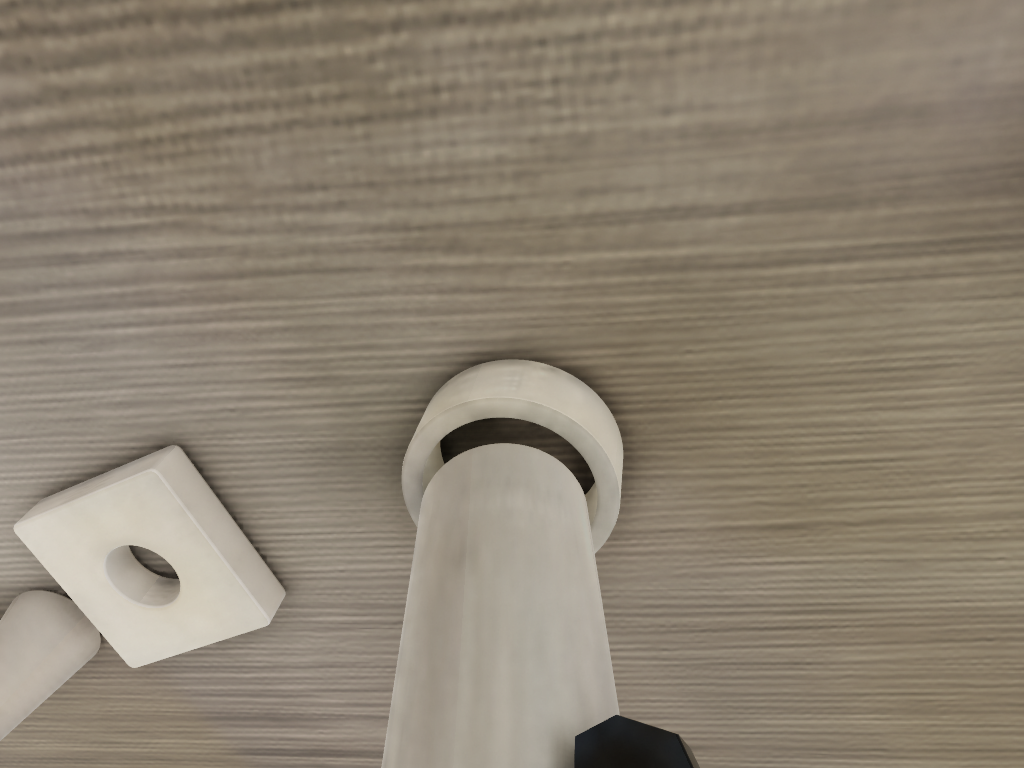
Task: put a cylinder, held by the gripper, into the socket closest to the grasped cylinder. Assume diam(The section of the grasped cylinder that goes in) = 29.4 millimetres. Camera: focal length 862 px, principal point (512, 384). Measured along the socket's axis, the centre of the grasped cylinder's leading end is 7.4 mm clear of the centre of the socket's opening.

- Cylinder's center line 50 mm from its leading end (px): (505, 741)
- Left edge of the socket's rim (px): (422, 472)

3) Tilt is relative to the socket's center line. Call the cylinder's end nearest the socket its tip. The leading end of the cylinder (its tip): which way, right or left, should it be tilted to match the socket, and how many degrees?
Right, 8.5°

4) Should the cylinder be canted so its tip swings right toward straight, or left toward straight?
Right
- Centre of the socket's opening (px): (508, 495)
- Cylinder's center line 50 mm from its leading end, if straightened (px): (441, 749)
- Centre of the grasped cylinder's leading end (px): (504, 512)

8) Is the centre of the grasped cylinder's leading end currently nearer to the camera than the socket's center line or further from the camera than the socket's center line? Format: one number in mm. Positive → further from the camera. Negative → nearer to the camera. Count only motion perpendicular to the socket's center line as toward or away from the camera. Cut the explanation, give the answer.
-1.6

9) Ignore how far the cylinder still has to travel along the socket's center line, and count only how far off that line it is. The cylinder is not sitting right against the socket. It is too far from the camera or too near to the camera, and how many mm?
Too near to the camera, by 1.6 mm.
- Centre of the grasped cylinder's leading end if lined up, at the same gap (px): (501, 519)
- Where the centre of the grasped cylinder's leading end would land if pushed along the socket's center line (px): (510, 488)
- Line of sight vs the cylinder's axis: 34.5°

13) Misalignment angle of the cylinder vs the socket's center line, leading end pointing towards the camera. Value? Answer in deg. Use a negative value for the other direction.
-4.3
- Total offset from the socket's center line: 1.6 mm
